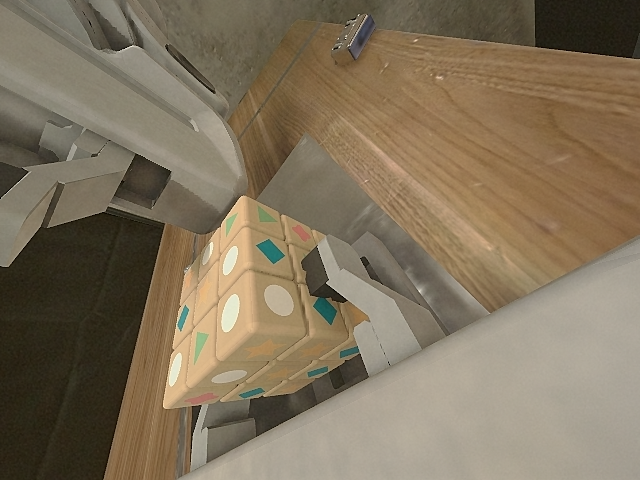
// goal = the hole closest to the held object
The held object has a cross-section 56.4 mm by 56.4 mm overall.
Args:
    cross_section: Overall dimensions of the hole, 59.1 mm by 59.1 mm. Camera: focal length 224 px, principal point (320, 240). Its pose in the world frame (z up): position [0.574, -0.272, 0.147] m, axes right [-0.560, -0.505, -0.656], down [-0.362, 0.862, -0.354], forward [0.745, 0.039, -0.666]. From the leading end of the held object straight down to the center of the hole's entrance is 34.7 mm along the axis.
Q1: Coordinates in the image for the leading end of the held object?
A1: (316, 311)
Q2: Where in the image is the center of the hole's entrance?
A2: (350, 317)
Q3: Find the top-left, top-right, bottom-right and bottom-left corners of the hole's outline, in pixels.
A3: (306, 303), (364, 254), (417, 339), (334, 390)
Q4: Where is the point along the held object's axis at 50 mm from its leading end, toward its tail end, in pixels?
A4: (221, 294)
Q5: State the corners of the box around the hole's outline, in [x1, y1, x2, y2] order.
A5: [306, 254, 417, 390]
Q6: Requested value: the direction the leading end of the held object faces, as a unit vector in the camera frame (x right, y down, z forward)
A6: [0.71, 0.33, 0.63]
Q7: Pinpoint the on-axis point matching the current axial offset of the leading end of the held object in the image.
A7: (313, 309)
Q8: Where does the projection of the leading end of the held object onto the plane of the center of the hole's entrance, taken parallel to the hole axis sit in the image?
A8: (353, 319)
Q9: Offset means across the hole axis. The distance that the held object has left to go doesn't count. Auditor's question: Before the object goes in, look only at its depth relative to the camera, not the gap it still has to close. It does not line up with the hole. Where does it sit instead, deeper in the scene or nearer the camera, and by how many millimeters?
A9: Nearer the camera, 3 mm
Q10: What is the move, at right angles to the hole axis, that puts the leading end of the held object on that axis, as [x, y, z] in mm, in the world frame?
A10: [2.8, 0.8, 0.0]
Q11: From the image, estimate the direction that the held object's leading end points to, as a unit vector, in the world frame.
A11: [-0.05, -0.05, -1.00]
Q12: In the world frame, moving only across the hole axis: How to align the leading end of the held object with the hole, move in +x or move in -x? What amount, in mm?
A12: +x, 3 mm
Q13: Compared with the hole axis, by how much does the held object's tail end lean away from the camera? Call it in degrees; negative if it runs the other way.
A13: 4
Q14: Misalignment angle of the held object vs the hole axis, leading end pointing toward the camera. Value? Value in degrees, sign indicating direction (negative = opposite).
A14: 4
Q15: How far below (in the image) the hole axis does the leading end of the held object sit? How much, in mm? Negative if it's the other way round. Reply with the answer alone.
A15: 1
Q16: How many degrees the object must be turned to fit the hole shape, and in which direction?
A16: 3° counterclockwise
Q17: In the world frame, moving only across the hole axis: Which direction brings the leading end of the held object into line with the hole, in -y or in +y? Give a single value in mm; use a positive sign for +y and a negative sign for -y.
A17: 1
